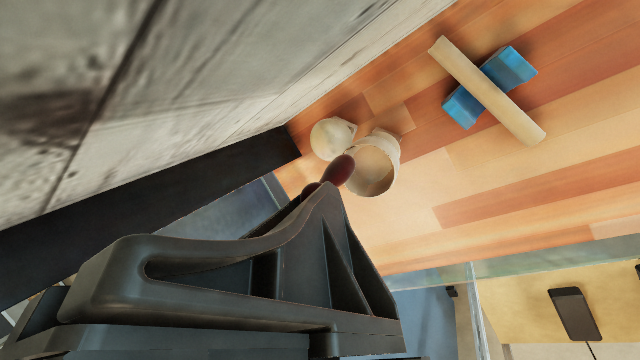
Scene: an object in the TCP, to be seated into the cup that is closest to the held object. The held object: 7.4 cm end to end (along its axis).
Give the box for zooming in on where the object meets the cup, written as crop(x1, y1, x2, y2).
crop(290, 80, 440, 230)
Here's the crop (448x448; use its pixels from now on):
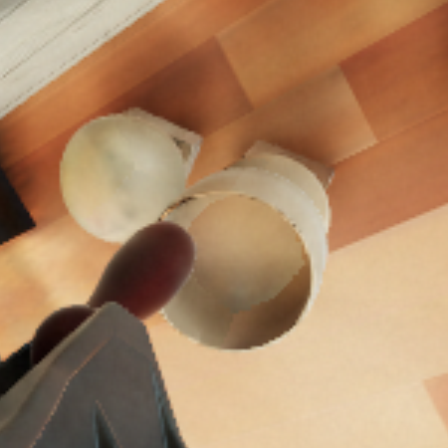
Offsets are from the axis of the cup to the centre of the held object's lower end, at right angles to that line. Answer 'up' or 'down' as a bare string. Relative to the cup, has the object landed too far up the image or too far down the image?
up
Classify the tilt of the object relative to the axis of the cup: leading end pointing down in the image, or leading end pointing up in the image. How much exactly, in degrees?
1° down
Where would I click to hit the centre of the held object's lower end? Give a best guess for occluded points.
(166, 250)
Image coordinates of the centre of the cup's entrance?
(224, 275)
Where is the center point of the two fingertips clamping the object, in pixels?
(83, 332)
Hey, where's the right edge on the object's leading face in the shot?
(197, 254)
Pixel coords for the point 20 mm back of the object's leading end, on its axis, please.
(144, 275)
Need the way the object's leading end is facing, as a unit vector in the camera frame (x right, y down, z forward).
[0.37, -0.37, 0.85]
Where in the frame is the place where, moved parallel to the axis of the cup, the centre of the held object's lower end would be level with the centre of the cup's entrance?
(167, 249)
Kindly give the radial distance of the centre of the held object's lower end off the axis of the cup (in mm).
17.0
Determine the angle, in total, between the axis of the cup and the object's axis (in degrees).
2
